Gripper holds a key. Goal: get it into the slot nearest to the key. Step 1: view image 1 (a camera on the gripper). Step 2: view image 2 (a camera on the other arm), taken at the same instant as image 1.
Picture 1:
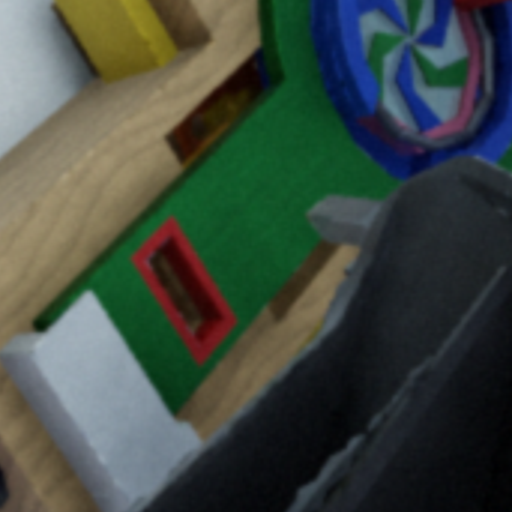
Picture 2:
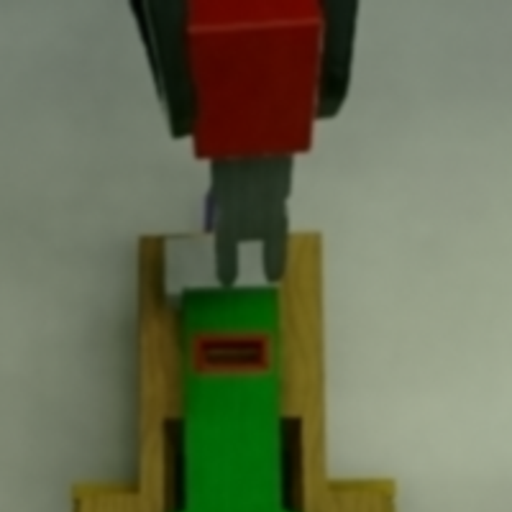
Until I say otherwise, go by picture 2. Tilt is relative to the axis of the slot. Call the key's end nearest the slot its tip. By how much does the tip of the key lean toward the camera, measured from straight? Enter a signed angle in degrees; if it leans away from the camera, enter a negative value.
17°

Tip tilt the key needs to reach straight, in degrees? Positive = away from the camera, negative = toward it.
+17°

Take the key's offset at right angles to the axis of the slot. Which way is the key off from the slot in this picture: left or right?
right

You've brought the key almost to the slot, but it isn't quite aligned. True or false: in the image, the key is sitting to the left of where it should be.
False
